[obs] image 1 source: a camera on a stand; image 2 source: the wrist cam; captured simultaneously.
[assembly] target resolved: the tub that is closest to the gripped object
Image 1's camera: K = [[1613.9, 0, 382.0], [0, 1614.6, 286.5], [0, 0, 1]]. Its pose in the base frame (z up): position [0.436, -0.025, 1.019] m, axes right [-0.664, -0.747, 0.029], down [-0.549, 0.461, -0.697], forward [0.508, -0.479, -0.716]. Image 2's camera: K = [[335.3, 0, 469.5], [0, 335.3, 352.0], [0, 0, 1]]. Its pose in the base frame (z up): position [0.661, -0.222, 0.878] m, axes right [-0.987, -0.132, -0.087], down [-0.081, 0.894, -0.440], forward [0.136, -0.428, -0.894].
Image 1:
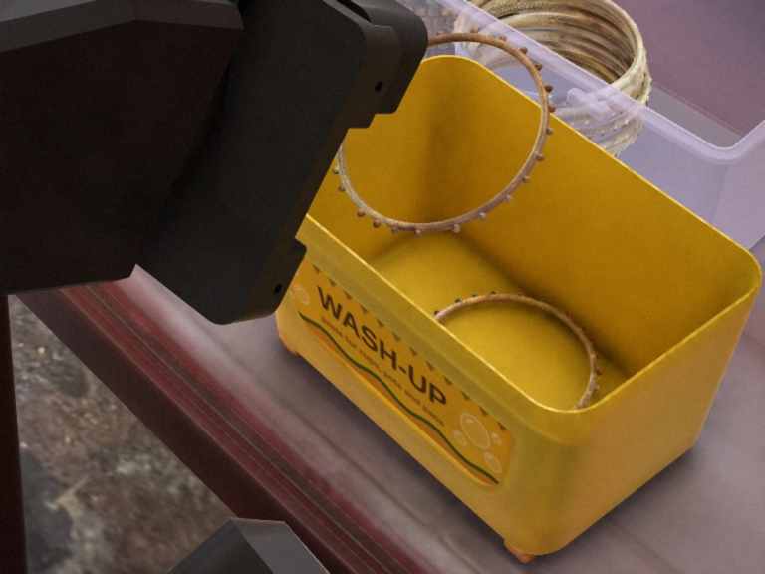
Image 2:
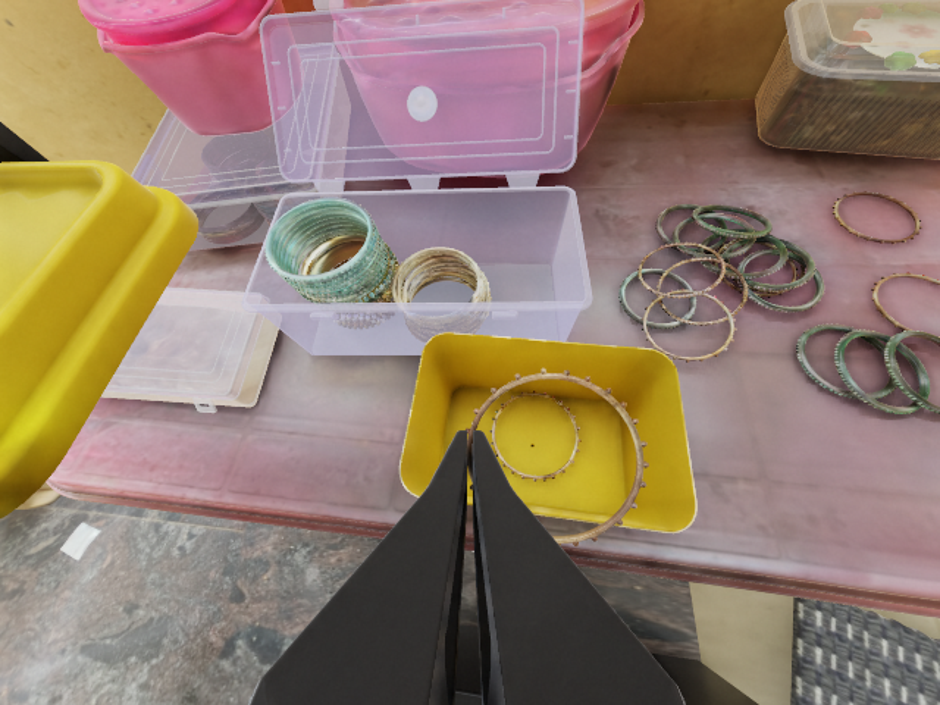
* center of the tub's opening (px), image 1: (501, 216)
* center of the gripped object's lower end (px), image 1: (442, 132)
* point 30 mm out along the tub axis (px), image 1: (511, 131)
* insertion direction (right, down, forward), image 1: [-0.03, 0.70, 0.72]
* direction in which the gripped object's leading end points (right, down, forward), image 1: [0.37, 0.41, 0.83]
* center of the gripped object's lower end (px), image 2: (550, 457)
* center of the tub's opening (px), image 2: (541, 417)
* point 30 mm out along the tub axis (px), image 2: (549, 397)
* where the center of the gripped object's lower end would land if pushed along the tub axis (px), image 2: (538, 472)
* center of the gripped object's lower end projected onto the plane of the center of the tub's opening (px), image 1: (433, 257)

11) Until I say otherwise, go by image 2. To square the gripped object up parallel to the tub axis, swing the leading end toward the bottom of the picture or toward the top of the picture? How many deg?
down, 28 degrees

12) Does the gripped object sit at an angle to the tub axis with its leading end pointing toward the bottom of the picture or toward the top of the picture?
up

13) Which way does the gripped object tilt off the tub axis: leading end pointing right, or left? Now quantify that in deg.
right, 7 degrees

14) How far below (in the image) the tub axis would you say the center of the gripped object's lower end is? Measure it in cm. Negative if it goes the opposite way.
2.45

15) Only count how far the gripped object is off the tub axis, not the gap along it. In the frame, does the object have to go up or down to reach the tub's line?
It has to go up in the frame.

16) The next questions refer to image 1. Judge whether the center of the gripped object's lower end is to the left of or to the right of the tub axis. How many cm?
left, 1.71 cm

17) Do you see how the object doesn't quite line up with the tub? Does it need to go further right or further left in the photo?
It needs to go further right.

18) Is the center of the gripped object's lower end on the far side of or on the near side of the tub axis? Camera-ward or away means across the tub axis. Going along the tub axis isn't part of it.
near side
